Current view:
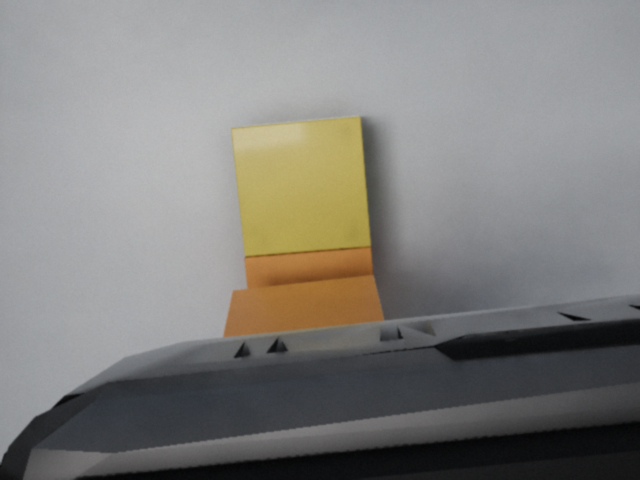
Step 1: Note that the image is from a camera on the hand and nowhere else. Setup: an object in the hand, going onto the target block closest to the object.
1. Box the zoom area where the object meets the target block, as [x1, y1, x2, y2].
[180, 180, 450, 450]
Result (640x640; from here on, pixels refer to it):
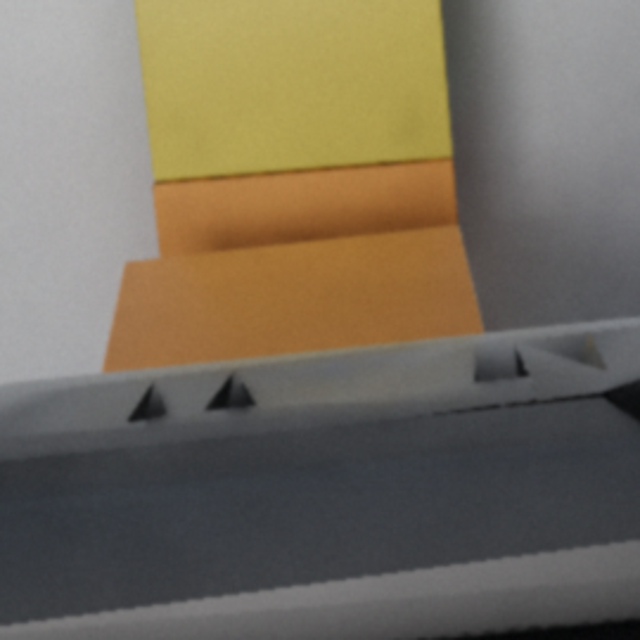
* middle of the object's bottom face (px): (310, 392)
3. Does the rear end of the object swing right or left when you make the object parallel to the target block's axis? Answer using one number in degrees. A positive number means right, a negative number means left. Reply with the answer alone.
-5
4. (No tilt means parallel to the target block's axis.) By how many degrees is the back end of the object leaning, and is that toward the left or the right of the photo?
5°, toward the right.
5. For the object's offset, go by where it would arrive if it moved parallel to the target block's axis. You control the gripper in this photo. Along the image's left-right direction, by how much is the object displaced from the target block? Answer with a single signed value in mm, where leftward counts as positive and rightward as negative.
-0.9 mm
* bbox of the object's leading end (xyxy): [124, 224, 485, 550]
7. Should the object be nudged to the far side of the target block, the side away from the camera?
No
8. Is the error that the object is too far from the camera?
Yes
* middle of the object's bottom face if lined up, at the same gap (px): (307, 367)
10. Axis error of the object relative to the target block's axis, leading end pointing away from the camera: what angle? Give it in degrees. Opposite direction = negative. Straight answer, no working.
-9
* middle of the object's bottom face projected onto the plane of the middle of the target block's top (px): (318, 341)
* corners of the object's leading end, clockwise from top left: (124, 260), (458, 224), (485, 516), (170, 550)
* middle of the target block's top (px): (315, 319)
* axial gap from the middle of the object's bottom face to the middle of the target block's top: 21.9 mm
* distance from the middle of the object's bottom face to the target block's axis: 3.2 mm
